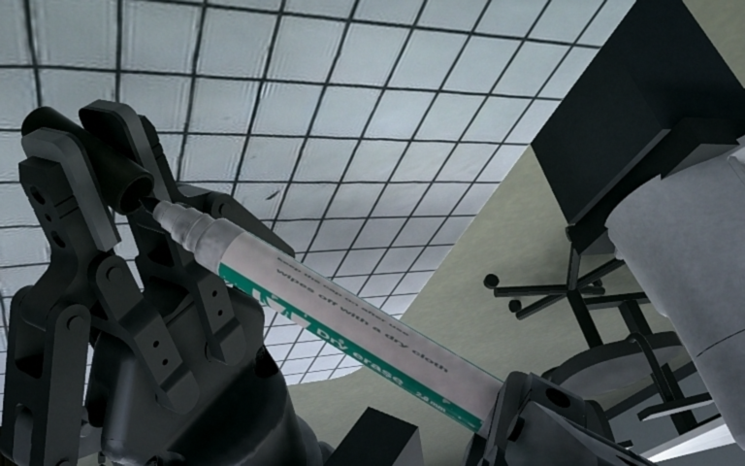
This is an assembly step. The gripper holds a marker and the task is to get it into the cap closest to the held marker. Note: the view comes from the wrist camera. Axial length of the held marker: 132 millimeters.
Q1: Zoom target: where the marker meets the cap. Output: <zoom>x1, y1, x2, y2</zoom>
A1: <zoom>110, 130, 220, 240</zoom>
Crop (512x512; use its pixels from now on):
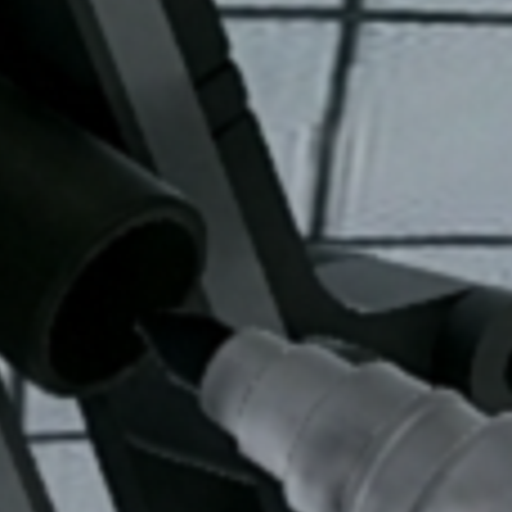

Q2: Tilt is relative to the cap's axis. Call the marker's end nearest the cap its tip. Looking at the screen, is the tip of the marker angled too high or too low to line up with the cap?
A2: Too low

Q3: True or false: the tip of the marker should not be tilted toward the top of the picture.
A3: False

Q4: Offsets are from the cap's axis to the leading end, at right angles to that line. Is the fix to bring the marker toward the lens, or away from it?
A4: Toward the lens, 1.6 mm.

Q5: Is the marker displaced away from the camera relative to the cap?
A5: Yes
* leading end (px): (142, 316)
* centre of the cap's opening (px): (124, 301)
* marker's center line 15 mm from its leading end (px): (316, 421)
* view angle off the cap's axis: 60.1°
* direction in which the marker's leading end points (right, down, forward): [-0.85, -0.48, 0.22]
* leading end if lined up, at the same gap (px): (133, 308)
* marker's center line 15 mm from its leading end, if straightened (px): (308, 436)
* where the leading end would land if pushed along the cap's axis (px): (133, 310)
